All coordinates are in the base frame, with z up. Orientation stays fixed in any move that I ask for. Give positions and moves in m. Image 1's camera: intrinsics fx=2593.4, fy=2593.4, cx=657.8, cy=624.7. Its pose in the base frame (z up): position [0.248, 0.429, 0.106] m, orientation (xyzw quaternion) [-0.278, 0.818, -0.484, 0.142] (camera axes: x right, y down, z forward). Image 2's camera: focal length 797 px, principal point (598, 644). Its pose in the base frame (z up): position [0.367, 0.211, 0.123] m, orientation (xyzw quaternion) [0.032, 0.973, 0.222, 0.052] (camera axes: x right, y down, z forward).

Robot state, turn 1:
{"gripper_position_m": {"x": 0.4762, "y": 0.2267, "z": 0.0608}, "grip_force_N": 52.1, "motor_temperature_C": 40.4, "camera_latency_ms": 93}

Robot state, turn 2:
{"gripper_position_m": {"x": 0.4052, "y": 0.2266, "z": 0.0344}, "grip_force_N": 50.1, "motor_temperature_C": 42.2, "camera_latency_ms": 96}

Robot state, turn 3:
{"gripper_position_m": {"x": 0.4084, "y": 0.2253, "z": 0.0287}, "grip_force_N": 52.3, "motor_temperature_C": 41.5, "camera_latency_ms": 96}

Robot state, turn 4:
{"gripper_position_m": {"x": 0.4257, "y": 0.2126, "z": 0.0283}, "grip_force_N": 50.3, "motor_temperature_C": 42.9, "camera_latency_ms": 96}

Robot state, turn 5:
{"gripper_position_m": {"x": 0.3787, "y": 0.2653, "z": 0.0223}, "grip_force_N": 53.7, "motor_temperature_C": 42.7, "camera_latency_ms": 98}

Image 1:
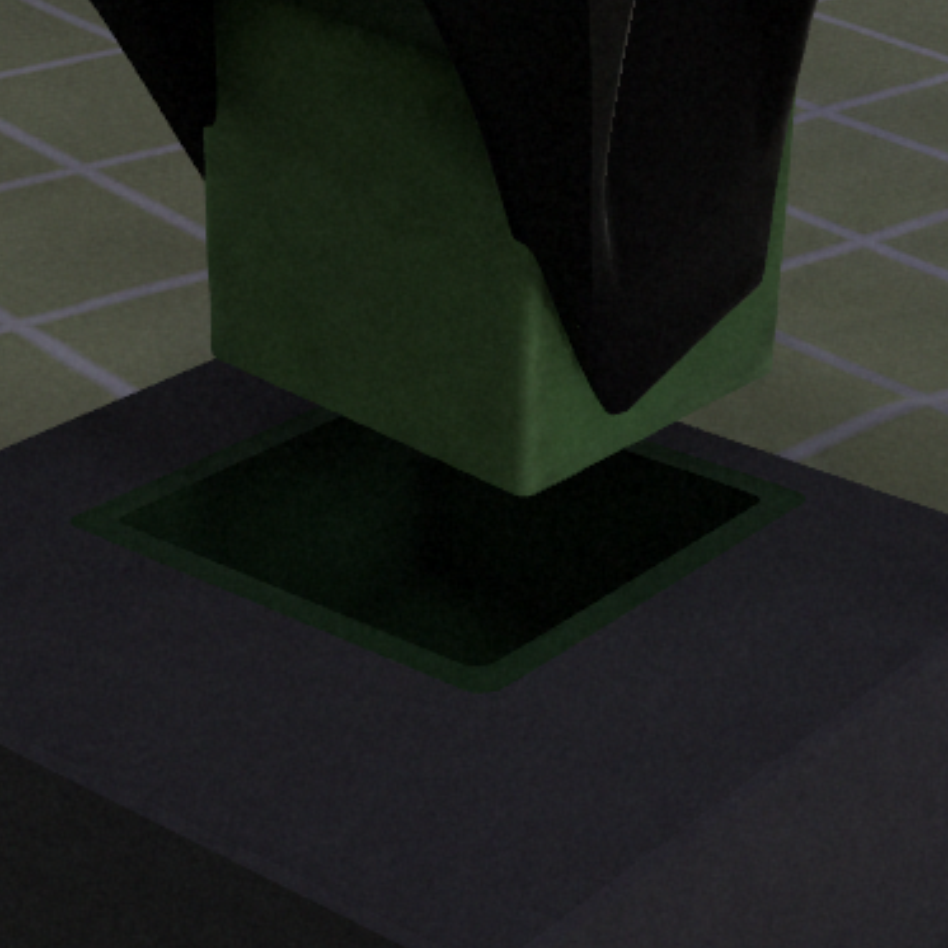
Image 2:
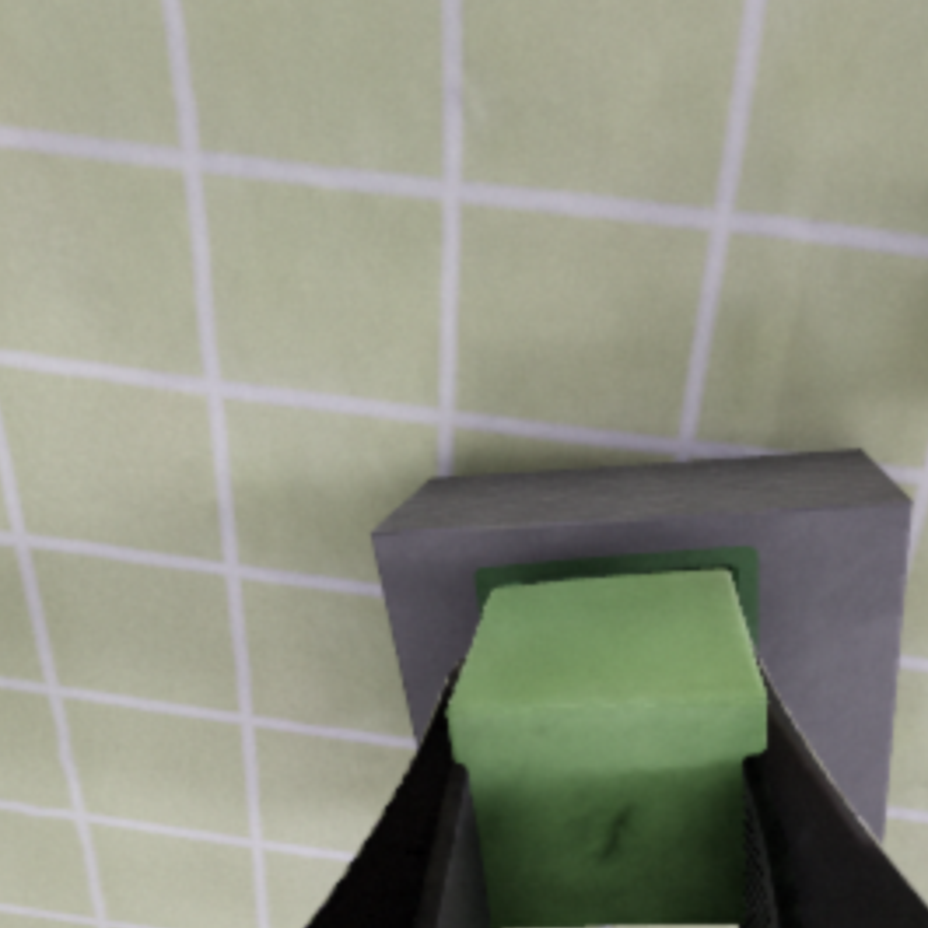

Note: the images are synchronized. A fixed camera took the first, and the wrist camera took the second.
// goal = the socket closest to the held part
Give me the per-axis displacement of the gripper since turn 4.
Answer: {"x": -0.0470, "y": 0.0527, "z": -0.0060}
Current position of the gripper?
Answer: {"x": 0.3787, "y": 0.2653, "z": 0.0223}
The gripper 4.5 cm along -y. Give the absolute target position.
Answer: {"x": 0.3787, "y": 0.2203, "z": 0.0223}
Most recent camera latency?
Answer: 98 ms
